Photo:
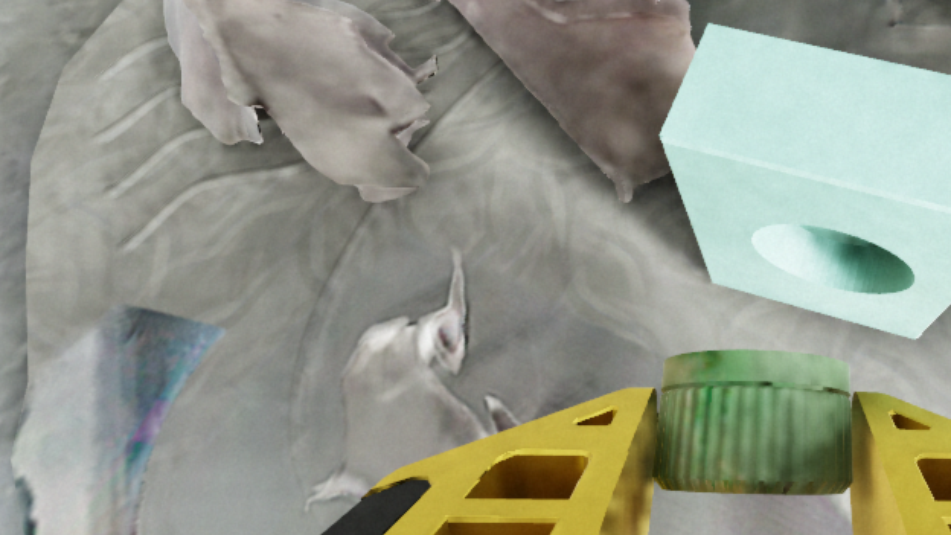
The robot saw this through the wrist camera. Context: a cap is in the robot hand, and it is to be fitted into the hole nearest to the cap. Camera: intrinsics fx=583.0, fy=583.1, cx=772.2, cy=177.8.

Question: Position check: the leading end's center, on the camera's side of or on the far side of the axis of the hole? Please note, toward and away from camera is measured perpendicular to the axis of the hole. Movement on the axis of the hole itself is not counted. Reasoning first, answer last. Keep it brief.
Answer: Leading end at [756, 366], hole at [831, 262]
Gap along the axis ≈ 22.5 mm
Pushed straight in, it lands at [794, 236]
Its miss has a component of 15.0 px towards the camera
Scale that way ≈ 1.95 px/mm
Offset = 15.0 / 1.95 = 7.7 mm
So: Camera's side

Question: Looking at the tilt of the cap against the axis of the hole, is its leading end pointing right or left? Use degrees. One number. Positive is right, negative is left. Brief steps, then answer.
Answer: Leading end at [756, 366]
10 mm back along its center line: [754, 437]
If it were straight, that would be at [737, 434]
The difference has a component of 17.4 px right
At about 6.79 px/mm, that's 17.4 / 6.79 = 2.6 mm
Its rear end leans asin(2.6 / 10) = 15° that way, so its leading end points left
So: -15
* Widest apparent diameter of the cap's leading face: 185 px
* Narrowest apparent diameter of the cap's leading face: 30 px
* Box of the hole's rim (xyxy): [751, 224, 914, 294]
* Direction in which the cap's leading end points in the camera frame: [0.02, -0.89, 0.45]
